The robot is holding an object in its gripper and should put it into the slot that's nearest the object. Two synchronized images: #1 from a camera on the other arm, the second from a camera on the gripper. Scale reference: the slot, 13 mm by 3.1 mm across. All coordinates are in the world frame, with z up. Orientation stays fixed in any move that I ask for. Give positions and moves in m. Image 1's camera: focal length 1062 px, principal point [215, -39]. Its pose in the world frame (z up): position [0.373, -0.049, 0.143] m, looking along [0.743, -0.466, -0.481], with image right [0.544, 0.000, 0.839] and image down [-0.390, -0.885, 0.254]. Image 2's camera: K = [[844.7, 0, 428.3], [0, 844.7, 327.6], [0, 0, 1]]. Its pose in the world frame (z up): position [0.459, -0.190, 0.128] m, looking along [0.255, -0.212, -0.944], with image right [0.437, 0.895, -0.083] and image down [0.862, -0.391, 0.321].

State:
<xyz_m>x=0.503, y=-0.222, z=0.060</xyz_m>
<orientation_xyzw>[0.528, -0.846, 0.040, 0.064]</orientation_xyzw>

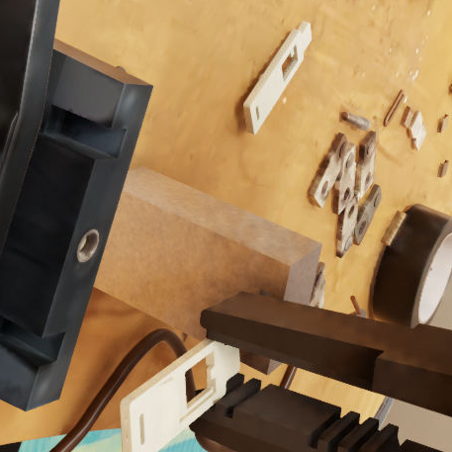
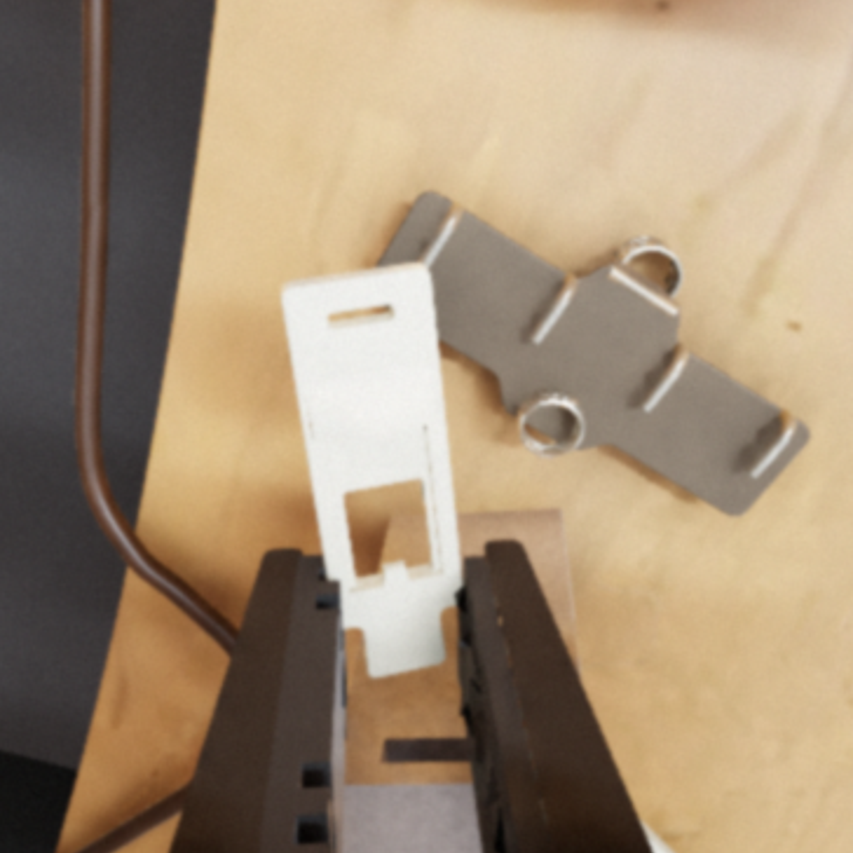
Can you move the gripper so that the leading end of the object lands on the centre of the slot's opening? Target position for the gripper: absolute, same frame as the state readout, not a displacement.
x=0.515, y=-0.223, z=0.059
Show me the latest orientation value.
[0.528, -0.846, 0.040, 0.064]
